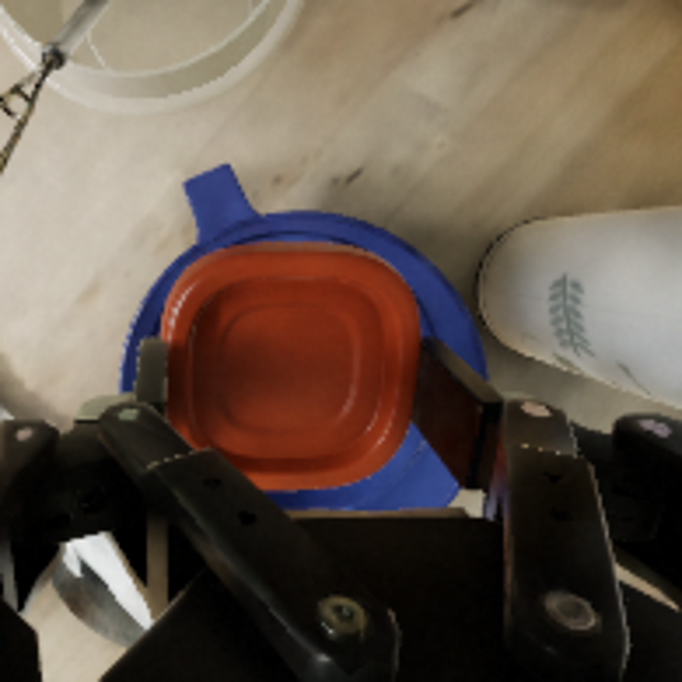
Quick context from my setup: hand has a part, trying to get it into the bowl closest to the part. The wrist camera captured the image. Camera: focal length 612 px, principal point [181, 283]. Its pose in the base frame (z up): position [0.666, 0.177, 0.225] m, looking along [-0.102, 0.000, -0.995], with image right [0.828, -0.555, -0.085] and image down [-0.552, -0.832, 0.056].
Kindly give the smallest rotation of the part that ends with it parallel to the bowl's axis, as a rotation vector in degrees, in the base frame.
[-13, 1, 0]
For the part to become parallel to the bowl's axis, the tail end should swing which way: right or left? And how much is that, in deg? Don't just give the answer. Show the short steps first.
Leading end at [285, 365]
10 mm back along its center line: [292, 380]
If it were straight, that would be at [288, 372]
The difference has a component of 4.3 px right
At about 4.02 px/mm, that's 4.3 / 4.02 = 1.1 mm
Its tail end leans asin(1.1 / 10) = 6° that way, so its leading end points left
Answer: 6° left
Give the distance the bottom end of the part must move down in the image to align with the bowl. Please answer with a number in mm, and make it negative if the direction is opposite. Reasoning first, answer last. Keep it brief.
Leading end at [285, 365], bowl at [299, 395]
Gap along the axis ≈ 11.5 mm
Pushed straight in, it lands at [282, 357]
Its miss has a component of 37.1 px up in the image
Scale that way ≈ 3.45 px/mm
Offset = 37.1 / 3.45 = 10.8 mm
Answer: 10.8
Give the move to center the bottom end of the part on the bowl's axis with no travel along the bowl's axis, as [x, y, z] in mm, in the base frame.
[-1.9, -11.7, 0.0]
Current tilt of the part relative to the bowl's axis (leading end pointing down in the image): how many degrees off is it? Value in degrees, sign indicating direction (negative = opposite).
-12
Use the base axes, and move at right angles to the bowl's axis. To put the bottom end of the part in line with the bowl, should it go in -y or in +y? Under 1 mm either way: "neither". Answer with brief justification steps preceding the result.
Move right ≈ 4.9 mm, along [0.83, -0.56, 0.00]
Move down in the image ≈ 10.7 mm, along [-0.56, -0.83, 0.00]
y: 4.9 × -0.56 + 10.7 × -0.83 = -11.6 mm
Answer: -y
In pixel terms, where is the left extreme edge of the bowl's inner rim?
[124, 391]
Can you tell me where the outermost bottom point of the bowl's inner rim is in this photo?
[297, 566]
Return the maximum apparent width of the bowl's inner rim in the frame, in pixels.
357
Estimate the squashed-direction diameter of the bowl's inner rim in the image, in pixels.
343
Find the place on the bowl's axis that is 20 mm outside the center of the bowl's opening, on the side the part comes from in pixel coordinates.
[307, 413]
